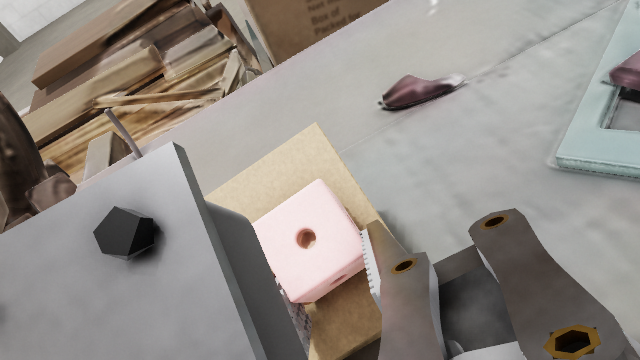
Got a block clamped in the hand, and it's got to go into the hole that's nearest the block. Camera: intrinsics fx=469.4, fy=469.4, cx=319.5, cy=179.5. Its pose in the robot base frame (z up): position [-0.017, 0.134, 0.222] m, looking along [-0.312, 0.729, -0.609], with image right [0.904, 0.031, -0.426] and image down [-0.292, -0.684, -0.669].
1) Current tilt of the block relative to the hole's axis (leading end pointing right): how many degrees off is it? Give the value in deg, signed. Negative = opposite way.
-1

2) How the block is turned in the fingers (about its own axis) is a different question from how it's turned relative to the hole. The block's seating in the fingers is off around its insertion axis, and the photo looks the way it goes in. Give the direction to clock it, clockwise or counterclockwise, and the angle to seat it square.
clockwise, 8°

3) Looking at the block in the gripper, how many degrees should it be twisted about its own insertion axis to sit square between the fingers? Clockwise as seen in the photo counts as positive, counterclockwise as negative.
8°

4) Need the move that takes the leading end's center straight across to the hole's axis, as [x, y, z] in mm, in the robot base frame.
[-2.5, -0.5, 0.1]

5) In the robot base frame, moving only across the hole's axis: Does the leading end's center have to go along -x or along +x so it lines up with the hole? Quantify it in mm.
-x, 2.5 mm

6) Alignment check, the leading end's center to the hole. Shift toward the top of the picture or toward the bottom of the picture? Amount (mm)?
Down, 0.9 mm

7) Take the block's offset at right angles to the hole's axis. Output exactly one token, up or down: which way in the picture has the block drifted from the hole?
up

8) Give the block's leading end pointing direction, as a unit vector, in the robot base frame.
[-0.17, 0.54, -0.83]

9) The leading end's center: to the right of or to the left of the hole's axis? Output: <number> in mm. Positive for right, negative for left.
2.4

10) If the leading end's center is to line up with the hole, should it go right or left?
Left

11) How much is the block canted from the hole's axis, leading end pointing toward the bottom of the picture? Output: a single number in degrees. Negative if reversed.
0

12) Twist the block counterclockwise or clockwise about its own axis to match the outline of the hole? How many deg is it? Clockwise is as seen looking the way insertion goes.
Clockwise, 1°
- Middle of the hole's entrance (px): (318, 250)
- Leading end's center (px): (324, 247)
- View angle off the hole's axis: 14°

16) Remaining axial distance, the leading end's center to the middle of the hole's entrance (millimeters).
Can't tell exactly from nearly end-on: roughly 0 to 12 mm. A side view would settle it.
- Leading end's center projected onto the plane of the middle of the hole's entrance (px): (324, 247)
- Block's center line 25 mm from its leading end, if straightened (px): (308, 240)
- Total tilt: 1°
